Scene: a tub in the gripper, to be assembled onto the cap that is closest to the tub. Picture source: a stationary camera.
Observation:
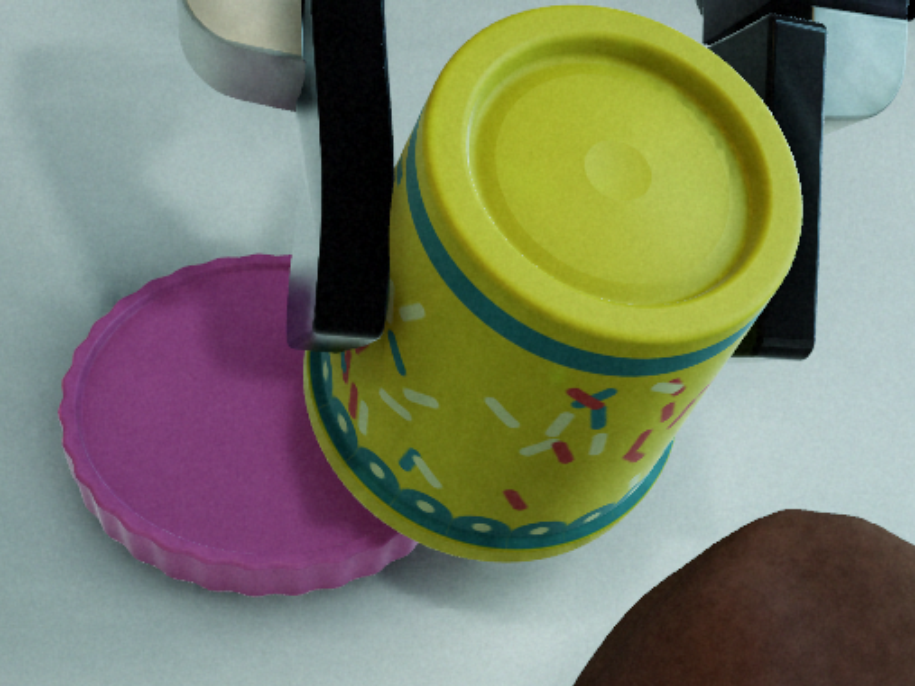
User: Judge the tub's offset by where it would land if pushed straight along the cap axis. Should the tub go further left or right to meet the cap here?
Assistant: left
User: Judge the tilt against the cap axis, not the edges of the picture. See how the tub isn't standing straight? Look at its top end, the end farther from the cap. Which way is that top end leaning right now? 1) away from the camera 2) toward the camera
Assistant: 2
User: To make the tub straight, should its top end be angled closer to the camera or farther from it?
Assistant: It should be angled farther from the camera.
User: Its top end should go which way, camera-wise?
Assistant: Away from the camera.
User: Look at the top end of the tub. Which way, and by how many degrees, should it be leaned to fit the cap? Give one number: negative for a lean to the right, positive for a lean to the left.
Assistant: +8°
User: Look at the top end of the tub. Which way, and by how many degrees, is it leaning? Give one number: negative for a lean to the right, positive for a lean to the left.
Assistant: -8°
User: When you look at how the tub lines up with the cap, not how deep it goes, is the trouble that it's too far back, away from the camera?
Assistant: No
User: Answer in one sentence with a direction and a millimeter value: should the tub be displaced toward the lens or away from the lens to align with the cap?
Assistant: It should be displaced 2 mm away from the lens.
